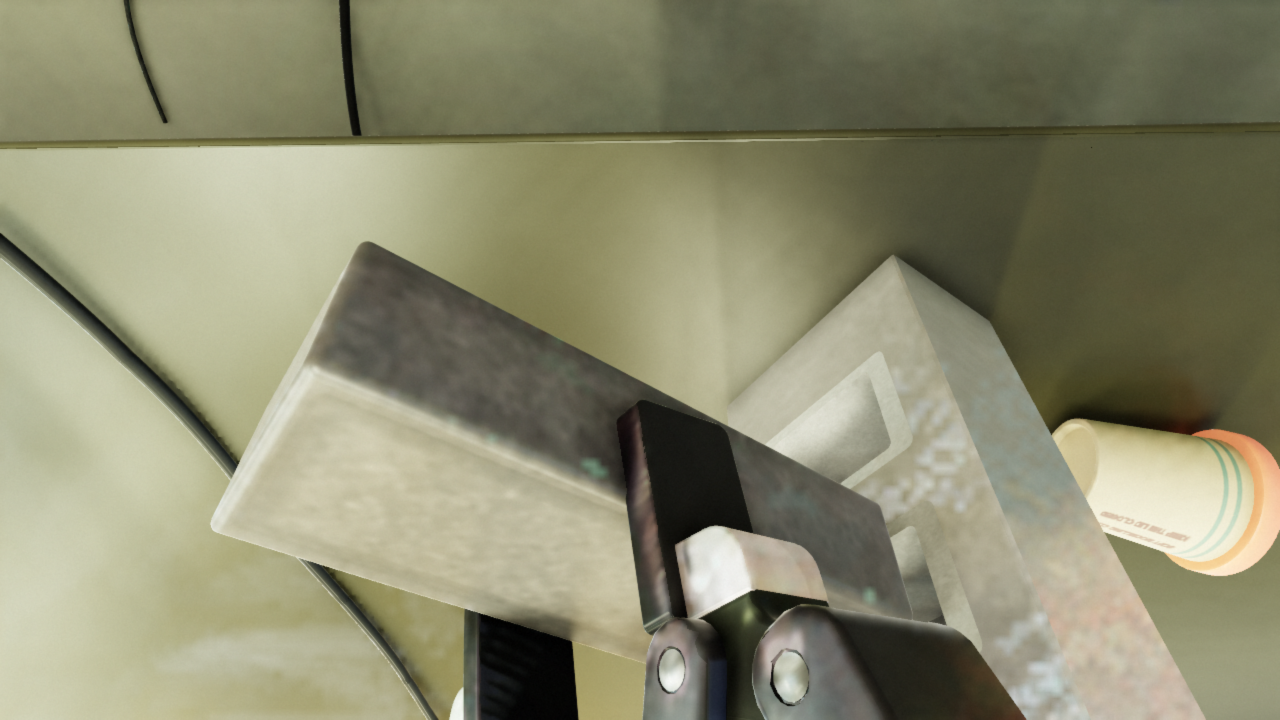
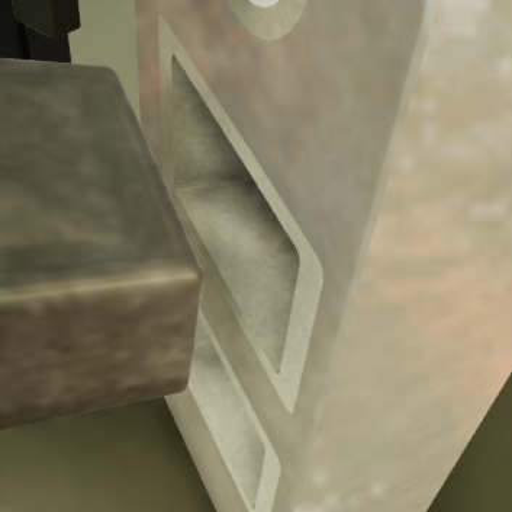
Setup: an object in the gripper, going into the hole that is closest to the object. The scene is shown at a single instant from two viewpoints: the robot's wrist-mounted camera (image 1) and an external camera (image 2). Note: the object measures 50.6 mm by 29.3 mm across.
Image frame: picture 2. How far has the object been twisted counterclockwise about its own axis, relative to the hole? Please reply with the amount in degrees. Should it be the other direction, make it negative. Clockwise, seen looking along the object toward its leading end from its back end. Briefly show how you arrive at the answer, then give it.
Across its leading end, its midline runs from (148, 286) to (159, 157)
Matched to the hole, that would run from (149, 287) to (158, 156)
So it's rolled about 1° clockwise
So: -1

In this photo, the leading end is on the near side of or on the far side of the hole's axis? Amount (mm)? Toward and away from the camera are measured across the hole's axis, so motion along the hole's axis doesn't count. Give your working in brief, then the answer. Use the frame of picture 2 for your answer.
Picture 2: leading end at (153, 227), hole at (225, 215)
Picture 1: leading end at (814, 602), hole at (848, 626)
Let g be the gap along the axis, d the offset away from picture 2's camera, and s the offset downward in picture 2
s ≈ 0.2 mm
In picture 2 it looks 11.8 mm out along the axis: 0.95 g + 0.3 d = 11.8
In picture 1 it looks -2.1 mm across the axis (down is positive): -0.99 d - 0.11 s = -2.1
Solving: g = 11.8 mm, d = 2.1 mm
So: 2.1 mm to the far side
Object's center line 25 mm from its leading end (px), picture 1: (737, 570)
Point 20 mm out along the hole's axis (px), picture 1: (785, 599)
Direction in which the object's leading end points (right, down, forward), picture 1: [0.80, 0.43, 0.43]
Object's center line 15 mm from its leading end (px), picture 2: (51, 234)
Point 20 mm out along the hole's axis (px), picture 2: (102, 234)
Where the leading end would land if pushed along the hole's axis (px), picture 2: (222, 216)
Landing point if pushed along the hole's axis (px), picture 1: (850, 618)
